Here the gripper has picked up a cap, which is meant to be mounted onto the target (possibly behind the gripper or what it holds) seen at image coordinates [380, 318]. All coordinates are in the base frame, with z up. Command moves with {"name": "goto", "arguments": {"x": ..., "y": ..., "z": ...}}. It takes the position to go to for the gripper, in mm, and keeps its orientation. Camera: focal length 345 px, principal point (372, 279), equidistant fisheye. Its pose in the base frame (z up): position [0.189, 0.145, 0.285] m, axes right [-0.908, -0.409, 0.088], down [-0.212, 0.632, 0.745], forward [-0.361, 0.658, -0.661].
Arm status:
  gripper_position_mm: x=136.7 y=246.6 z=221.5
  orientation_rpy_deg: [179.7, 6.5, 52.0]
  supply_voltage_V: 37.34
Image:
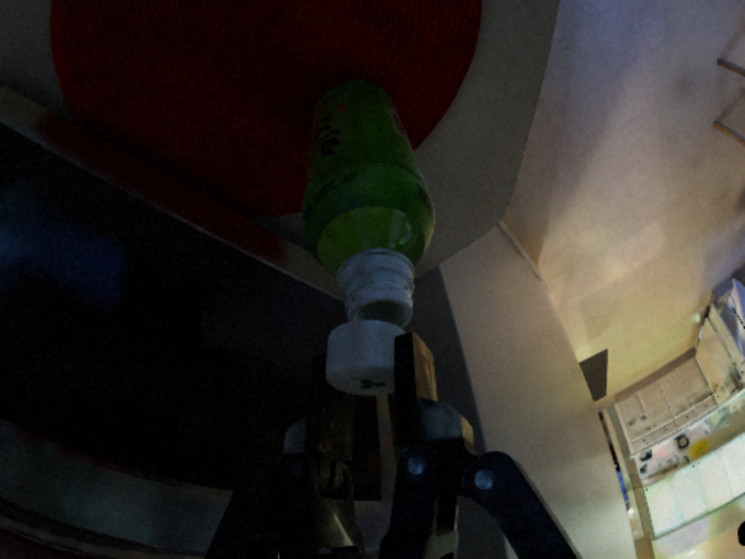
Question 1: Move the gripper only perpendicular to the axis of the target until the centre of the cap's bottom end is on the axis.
{"name": "goto", "arguments": {"x": 132.9, "y": 242.2, "z": 221.5}}
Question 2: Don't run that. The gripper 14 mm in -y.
{"name": "goto", "arguments": {"x": 136.7, "y": 232.6, "z": 221.5}}
